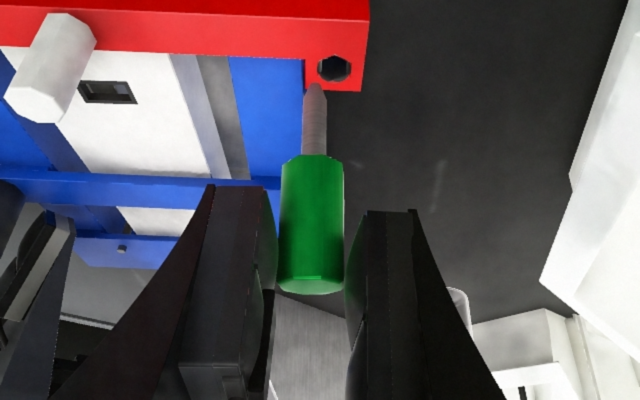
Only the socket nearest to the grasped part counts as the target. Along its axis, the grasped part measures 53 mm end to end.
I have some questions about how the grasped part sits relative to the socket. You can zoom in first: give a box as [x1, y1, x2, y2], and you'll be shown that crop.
[200, 0, 430, 230]
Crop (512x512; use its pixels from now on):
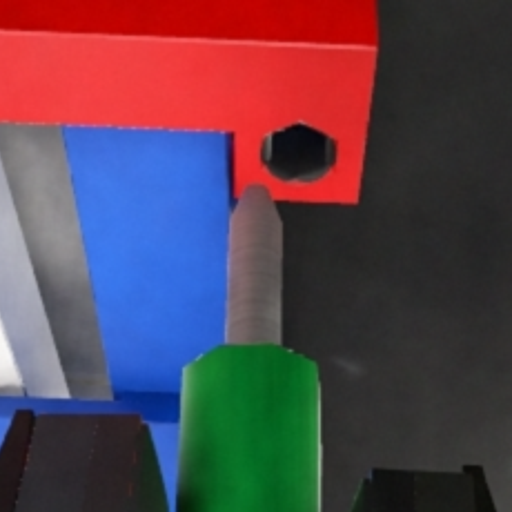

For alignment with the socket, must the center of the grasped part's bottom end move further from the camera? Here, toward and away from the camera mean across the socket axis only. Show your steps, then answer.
Leading end at (256, 189), socket at (298, 155)
Gap along the axis ≈ 8.9 mm
Pushed straight in, it lands at (259, 135)
Its miss has a component of 17.8 px nearer to the camera
Scale that way ≈ 6.31 px/mm
Offset = 17.8 / 6.31 = 2.8 mm
Answer: yes

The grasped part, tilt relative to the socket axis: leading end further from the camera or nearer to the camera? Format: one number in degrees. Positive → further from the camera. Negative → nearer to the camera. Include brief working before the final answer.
If it were straight, the grasped part would be seen about 45° from end-on
It's seen about 52° from end-on
Its rear end leans 52 - 45 = 7° further from the camera, so its leading end points nearer to the camera
Answer: -7

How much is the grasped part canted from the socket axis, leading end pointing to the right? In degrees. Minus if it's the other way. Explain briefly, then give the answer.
Leading end at (256, 189)
30 mm back along its center line: (251, 422)
If it were straight, that would be at (242, 404)
The difference has a component of 9.0 px to the right
At about 9.74 px/mm, that's 9.0 / 9.74 = 0.9 mm
Its rear end leans asin(0.9 / 30) = 2° that way, so its leading end points to the left
Answer: -2

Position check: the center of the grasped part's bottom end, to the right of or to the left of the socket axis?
left

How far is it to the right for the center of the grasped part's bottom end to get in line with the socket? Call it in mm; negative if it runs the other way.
+4.8
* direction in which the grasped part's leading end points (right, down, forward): [0.01, -0.91, 0.41]
